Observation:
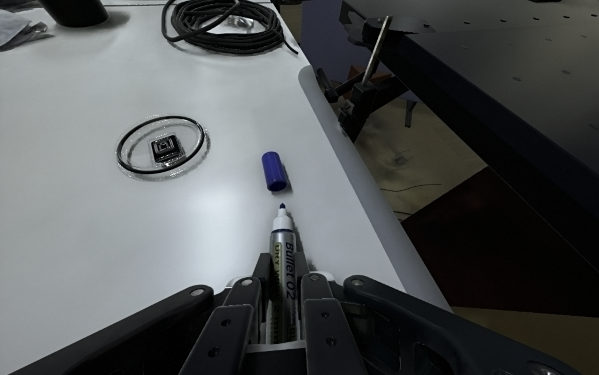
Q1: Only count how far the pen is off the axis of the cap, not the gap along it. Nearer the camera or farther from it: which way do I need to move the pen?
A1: Farther from it.
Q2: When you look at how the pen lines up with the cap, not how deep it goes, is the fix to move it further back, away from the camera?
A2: Yes
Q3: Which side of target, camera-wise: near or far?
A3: Near.
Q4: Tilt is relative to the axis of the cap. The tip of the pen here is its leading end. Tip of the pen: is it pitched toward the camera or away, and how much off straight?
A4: Away, 2°
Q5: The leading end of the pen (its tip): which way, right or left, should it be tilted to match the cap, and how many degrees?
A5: Left, 13°
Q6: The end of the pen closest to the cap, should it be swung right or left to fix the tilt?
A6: It should be swung left.
